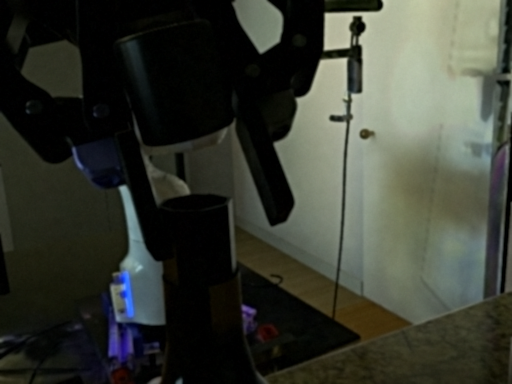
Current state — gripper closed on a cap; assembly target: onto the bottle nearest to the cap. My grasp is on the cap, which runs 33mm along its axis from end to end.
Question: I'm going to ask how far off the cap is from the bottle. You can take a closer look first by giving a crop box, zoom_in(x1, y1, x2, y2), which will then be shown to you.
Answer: zoom_in(20, 30, 290, 300)
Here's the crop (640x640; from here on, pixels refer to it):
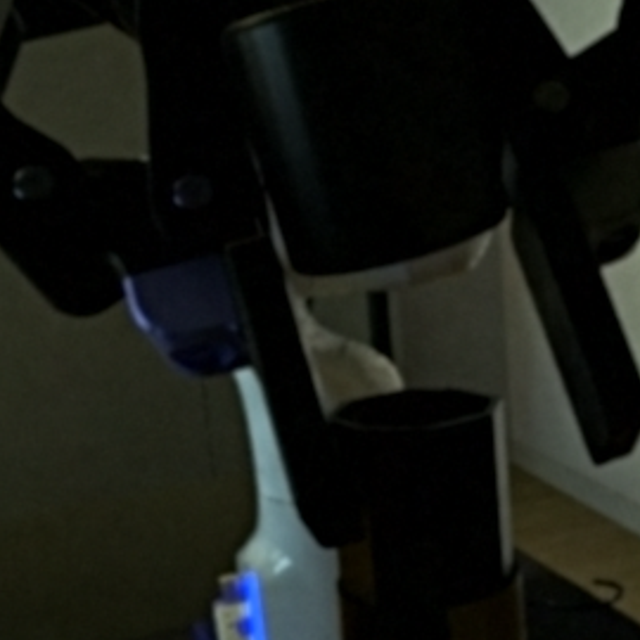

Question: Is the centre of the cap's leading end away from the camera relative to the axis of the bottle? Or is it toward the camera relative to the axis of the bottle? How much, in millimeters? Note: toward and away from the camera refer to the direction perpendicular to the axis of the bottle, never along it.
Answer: 0.1 mm toward

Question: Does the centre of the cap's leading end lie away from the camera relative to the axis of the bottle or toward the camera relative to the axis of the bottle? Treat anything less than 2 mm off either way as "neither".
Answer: neither

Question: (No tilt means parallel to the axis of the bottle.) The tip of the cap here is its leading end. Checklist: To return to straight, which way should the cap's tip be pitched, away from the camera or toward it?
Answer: The tip should be pitched 3° toward the camera.

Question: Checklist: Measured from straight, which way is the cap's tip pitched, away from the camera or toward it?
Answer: The tip is pitched 3° away from the camera.

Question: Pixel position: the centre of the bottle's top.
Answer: (415, 407)

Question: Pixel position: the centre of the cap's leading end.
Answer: (403, 245)

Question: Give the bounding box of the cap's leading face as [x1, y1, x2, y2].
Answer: [294, 213, 510, 281]

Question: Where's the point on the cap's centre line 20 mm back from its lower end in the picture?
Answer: (362, 101)

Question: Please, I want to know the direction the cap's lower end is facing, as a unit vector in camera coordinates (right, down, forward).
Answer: [0.23, 0.93, 0.30]

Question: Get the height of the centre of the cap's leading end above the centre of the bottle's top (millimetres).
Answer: 23.1
